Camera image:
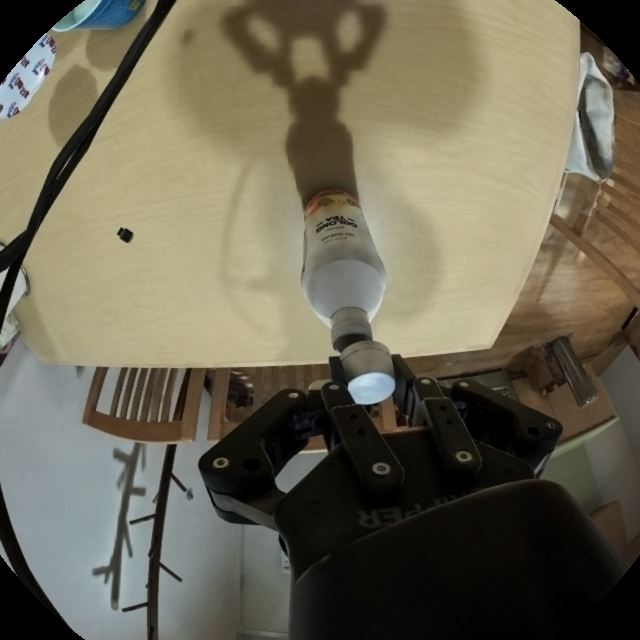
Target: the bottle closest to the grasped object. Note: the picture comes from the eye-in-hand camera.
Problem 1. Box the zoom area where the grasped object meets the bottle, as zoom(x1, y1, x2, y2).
zoom(300, 300, 420, 420)
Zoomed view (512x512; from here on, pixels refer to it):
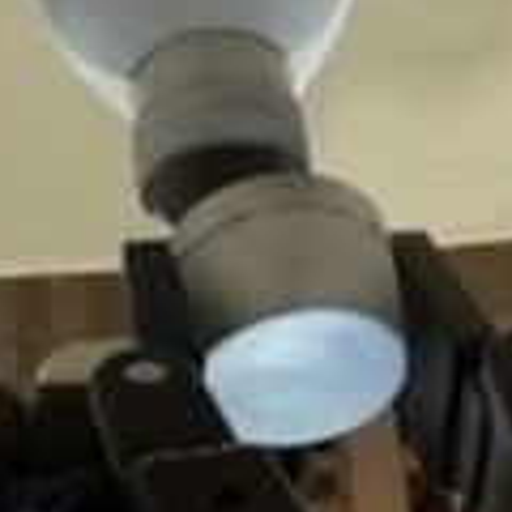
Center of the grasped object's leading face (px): (275, 257)
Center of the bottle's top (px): (225, 192)
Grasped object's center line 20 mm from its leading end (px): (296, 364)
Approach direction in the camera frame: [-0.02, -0.71, 0.70]
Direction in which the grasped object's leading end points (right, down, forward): [-0.02, -0.60, 0.80]
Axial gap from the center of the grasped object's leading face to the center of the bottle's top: 10.7 mm
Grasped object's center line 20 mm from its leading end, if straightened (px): (294, 377)
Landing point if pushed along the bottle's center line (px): (266, 199)
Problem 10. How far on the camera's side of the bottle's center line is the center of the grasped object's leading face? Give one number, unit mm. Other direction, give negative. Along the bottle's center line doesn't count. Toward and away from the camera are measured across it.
-3.1
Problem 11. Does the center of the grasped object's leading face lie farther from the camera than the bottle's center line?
Yes
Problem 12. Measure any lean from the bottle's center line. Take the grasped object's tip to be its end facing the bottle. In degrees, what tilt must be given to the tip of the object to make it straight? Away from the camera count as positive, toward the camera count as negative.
-8°
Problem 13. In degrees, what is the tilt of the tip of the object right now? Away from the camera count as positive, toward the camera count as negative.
+8°
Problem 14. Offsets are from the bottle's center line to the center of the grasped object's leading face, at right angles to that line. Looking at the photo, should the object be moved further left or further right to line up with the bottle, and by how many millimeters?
Further left, 5.9 mm
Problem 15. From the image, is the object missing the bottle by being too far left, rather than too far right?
No
